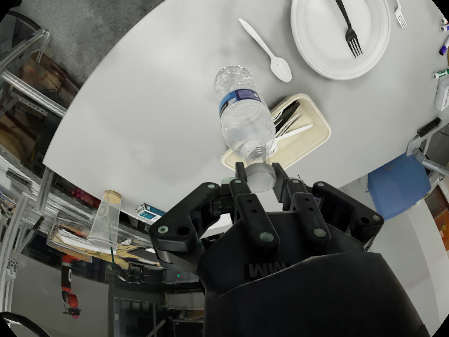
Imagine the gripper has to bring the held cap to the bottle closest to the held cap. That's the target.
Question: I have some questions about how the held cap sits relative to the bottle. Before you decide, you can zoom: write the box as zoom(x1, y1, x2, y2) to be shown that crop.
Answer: zoom(200, 110, 300, 210)
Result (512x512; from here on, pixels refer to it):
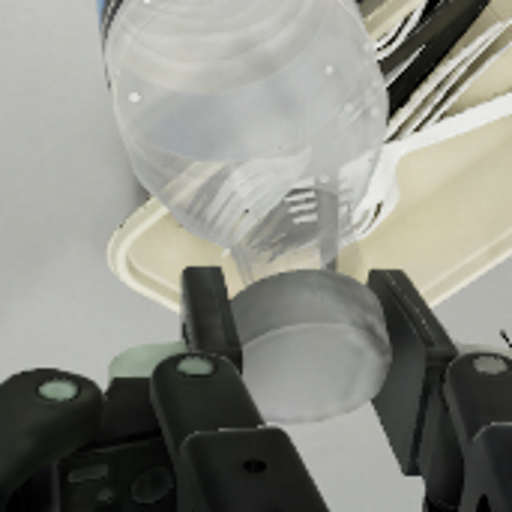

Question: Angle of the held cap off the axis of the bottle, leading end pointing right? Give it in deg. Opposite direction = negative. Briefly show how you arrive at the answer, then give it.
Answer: Leading end at (298, 323)
10 mm back along its center line: (305, 369)
If it were straight, that would be at (311, 369)
The difference has a component of 5.2 px left
At about 5.92 px/mm, that's 5.2 / 5.92 = 0.9 mm
Its rear end leans asin(0.9 / 10) = 5° that way, so its leading end points right
Answer: 5

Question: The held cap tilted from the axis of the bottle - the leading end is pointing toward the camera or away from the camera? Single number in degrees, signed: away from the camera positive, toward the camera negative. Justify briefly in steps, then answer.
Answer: Leading end at (298, 323)
10 mm back along its center line: (305, 369)
If it were straight, that would be at (311, 369)
The difference has a component of 1.1 px toward the camera
At about 3.31 px/mm, that's 1.1 / 3.31 = 0.3 mm
Its rear end leans asin(0.3 / 10) = 2° that way, so its leading end points away from the camera
Answer: 2

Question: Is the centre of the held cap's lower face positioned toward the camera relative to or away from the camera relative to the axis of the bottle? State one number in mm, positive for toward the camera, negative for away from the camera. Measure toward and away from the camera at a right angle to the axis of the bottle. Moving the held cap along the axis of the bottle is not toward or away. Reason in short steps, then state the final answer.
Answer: Leading end at (298, 323), bottle at (301, 268)
Gap along the axis ≈ 14.6 mm
Pushed straight on, it lands at (282, 262)
Its miss has a component of 11.6 px toward the camera
Scale that way ≈ 3.48 px/mm
Offset = 11.6 / 3.48 = 3.3 mm
Answer: 3.3

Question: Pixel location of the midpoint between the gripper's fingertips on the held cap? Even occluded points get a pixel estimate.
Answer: (290, 315)

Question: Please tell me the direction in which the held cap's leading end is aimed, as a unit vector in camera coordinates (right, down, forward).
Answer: [0.00, -0.76, 0.65]

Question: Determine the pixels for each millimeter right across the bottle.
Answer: 5.3
